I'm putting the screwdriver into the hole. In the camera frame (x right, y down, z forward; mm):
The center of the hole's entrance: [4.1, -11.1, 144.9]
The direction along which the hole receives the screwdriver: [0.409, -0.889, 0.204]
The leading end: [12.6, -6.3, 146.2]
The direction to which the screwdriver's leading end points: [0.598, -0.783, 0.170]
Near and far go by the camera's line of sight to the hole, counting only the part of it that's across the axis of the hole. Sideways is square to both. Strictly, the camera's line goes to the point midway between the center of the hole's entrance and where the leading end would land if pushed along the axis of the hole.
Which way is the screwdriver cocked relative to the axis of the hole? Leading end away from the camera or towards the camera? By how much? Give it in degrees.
towards, 1°

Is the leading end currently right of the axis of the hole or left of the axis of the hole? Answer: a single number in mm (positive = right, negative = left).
+9.7

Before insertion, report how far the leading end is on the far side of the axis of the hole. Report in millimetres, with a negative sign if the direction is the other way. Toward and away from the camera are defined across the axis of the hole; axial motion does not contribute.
+1.8

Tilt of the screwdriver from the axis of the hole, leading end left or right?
right
